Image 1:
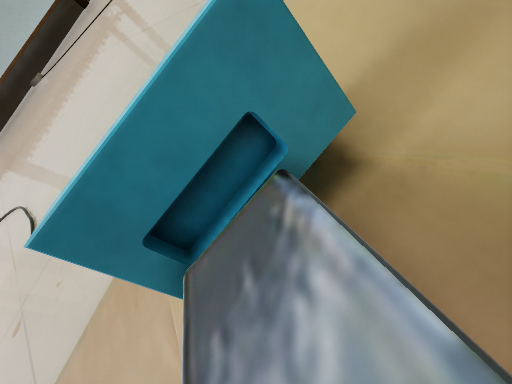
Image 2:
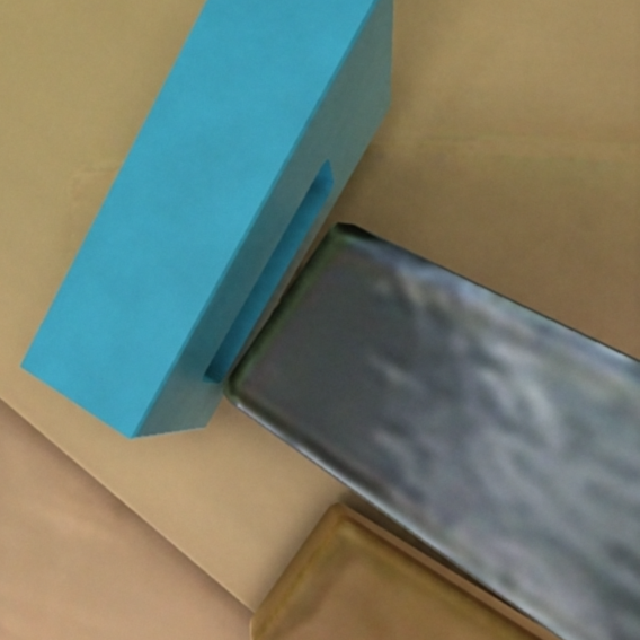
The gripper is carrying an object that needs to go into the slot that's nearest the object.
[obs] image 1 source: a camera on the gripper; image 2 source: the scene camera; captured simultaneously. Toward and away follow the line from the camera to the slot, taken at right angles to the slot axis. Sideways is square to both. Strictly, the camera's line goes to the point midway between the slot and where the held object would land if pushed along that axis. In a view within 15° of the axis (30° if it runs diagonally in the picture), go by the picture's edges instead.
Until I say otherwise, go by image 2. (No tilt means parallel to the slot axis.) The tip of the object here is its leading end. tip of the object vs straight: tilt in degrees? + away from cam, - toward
+7°
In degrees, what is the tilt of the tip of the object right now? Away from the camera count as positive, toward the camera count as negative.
+7°
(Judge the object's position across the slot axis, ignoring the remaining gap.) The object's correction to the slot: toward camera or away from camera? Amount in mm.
Toward camera, 18 mm.
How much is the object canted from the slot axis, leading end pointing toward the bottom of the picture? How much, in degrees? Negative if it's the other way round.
-4
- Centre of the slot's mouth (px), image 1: (217, 194)
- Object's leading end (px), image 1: (245, 230)
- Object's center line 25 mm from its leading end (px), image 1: (261, 273)
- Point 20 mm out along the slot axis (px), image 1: (233, 221)
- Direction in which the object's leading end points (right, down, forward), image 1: [-0.24, -0.40, 0.88]
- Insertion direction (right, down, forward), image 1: [-0.38, -0.40, 0.83]
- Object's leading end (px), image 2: (281, 312)
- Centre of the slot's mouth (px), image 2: (269, 280)
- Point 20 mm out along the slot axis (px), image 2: (340, 314)
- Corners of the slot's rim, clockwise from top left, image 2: (328, 155), (334, 185), (220, 383), (199, 381)
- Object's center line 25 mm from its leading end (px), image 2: (359, 359)
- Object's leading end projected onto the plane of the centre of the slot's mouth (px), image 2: (269, 307)
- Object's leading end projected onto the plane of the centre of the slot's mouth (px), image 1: (242, 226)
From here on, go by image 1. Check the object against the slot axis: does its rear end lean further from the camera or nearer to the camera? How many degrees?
5 degrees nearer
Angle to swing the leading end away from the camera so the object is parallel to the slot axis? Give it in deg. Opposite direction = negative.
-5
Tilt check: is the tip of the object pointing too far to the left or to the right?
right
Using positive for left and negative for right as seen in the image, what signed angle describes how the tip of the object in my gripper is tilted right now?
-7°
